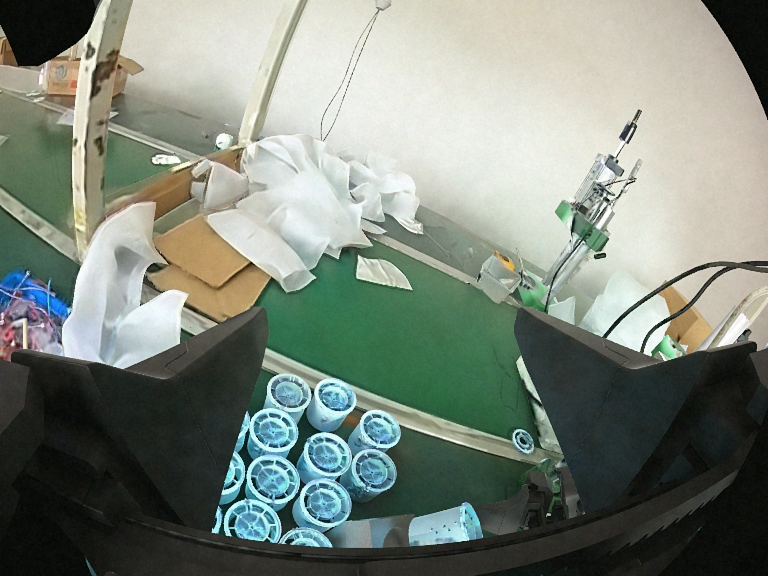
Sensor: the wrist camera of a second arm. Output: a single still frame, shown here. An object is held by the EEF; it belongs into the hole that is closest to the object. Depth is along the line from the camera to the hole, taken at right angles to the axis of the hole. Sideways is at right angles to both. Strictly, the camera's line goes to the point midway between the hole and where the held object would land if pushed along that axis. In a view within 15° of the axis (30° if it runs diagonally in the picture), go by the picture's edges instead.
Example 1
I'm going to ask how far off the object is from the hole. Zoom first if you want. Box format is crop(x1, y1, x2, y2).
crop(360, 436, 500, 576)
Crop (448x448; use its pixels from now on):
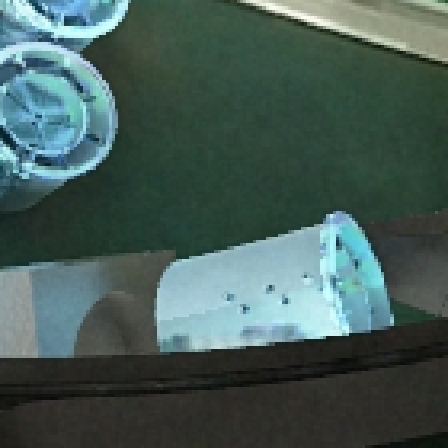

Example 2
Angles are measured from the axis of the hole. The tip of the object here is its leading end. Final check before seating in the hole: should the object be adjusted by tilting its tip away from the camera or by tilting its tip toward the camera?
It should be adjusted by tilting its tip 5.5° away from the camera.

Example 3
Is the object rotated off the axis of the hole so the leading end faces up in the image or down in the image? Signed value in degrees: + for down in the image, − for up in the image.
7.4

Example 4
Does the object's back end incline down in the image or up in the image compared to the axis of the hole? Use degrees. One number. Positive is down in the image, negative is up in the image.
-7.4

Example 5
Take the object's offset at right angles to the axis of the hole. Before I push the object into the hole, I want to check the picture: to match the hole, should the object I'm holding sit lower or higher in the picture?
lower

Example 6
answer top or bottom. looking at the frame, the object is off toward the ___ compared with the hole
top
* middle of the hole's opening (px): x=122, y=370
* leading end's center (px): x=194, y=335
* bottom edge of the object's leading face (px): x=207, y=411
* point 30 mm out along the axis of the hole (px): x=206, y=366
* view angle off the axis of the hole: 56.4°
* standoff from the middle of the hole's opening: 24.9 mm
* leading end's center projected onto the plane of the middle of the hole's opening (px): x=125, y=339
